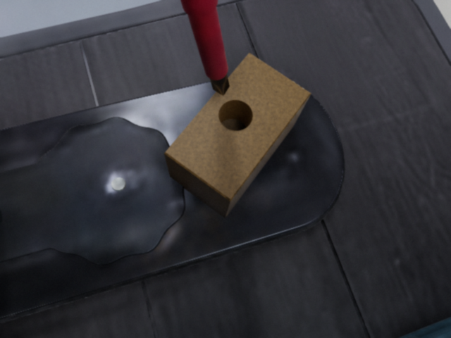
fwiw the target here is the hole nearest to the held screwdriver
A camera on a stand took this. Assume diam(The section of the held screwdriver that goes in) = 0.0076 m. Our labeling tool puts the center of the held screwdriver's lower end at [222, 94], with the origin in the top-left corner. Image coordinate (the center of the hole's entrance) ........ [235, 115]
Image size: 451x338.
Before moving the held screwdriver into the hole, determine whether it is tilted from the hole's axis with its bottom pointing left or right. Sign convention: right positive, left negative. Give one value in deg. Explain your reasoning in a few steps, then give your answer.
Bottom at [222, 94]
30 mm back along its center line: [210, 42]
If it were straight, that would be at [228, 44]
The difference has a component of 18.2 px left
At about 3.45 px/mm, that's 18.2 / 3.45 = 5.3 mm
Its top leans asin(5.3 / 30) = 10° that way, so its bottom points right
=> +10
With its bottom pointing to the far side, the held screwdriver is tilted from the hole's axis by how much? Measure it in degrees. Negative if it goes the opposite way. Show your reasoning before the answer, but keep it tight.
Bottom at [222, 94]
30 mm back along its center line: [210, 42]
If it were straight, that would be at [228, 44]
The difference has a component of 0.5 px to the far side
At about 2.94 px/mm, that's 0.5 / 2.94 = 0.2 mm
Its top leans asin(0.2 / 30) = 0° that way
=> 0
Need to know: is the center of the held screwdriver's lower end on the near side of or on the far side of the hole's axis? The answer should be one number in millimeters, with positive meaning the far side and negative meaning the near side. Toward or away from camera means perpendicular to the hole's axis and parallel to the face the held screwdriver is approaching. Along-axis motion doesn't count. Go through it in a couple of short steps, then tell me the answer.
Bottom at [222, 94], hole at [235, 115]
Gap along the axis ≈ 5.0 mm
Pushed straight in, it lands at [222, 100]
Its miss has a component of 12.2 px to the far side
Scale that way ≈ 2.43 px/mm
Offset = 12.2 / 2.43 = 5.0 mm
=> +5.0
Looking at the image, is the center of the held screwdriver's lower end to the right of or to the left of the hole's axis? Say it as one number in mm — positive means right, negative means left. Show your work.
Bottom at [222, 94], hole at [235, 115]
Gap along the axis ≈ 5.0 mm
Pushed straight in, it lands at [222, 100]
Its miss has a component of 15.5 px left
Scale that way ≈ 2.69 px/mm
Offset = 15.5 / 2.69 = 5.8 mm
=> -5.8
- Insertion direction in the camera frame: [-0.06, 0.30, 0.95]
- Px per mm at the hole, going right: 2.7
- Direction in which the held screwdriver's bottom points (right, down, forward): [0.11, 0.33, 0.94]
